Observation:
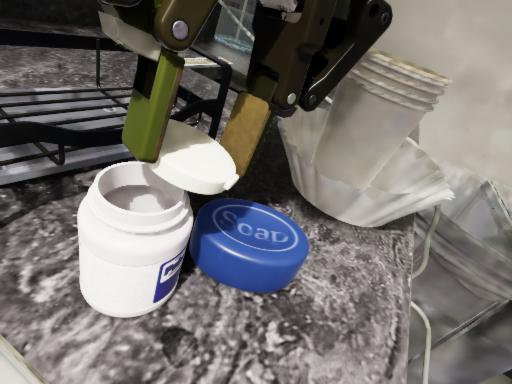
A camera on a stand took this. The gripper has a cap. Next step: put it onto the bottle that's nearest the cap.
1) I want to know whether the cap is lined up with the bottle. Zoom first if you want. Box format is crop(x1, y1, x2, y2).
crop(40, 0, 350, 310)
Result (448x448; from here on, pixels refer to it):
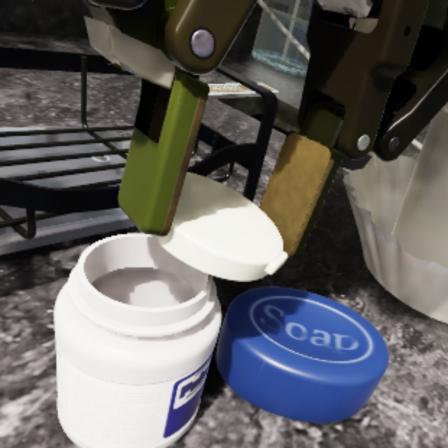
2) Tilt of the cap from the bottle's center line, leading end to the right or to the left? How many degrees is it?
15° left
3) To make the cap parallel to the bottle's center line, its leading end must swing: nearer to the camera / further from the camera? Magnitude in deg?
1° further
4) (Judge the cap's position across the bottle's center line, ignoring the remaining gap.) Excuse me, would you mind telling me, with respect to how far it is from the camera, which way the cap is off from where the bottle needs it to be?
Too far from the camera
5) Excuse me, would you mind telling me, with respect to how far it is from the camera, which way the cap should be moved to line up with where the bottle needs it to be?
Nearer the camera
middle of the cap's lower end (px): [210, 232]
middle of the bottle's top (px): [149, 268]
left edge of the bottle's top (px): [78, 257]
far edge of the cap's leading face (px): [212, 201]
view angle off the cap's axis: 62°
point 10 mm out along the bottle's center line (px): [152, 240]
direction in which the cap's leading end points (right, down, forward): [-0.53, 0.73, 0.44]
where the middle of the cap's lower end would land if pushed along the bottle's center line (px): [204, 262]
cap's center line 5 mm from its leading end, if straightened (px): [213, 218]
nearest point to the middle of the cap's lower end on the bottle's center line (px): [153, 236]
